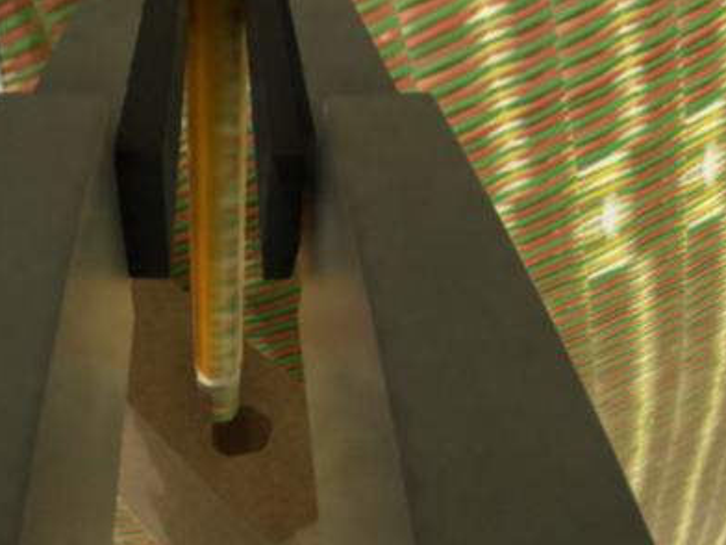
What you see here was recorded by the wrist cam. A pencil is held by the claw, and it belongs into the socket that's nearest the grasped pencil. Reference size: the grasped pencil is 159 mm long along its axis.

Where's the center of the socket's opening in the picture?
(237, 430)

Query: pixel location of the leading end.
(218, 410)

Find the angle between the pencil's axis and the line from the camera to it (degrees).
37°

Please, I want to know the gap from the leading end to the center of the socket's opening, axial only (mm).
6.2 mm

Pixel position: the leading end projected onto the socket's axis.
(237, 409)

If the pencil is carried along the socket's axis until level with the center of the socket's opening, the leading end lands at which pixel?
(219, 431)

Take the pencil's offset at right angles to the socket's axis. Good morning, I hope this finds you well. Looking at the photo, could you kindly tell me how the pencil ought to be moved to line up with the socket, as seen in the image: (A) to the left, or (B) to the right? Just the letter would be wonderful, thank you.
B

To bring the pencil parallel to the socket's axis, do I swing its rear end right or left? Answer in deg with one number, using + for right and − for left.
0

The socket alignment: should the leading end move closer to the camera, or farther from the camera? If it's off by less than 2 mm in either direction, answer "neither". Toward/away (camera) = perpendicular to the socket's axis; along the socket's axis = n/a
neither

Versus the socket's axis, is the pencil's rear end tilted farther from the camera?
no
